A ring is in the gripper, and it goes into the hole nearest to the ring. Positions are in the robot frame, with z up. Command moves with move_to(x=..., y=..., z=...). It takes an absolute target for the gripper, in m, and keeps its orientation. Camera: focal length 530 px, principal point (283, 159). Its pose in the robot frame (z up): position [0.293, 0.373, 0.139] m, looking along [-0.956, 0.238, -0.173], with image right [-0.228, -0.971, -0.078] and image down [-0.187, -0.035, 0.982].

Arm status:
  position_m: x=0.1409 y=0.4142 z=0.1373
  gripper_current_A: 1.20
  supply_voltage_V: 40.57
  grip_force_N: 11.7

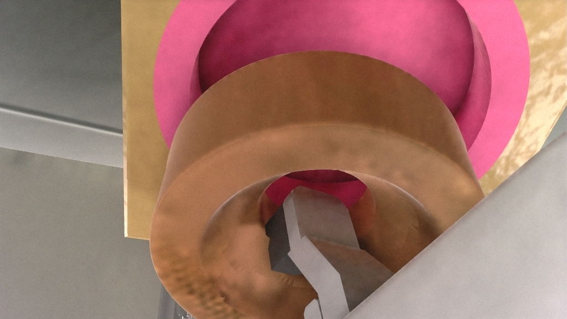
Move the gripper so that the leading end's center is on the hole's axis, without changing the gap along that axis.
move_to(x=0.1479, y=0.4062, z=0.1292)
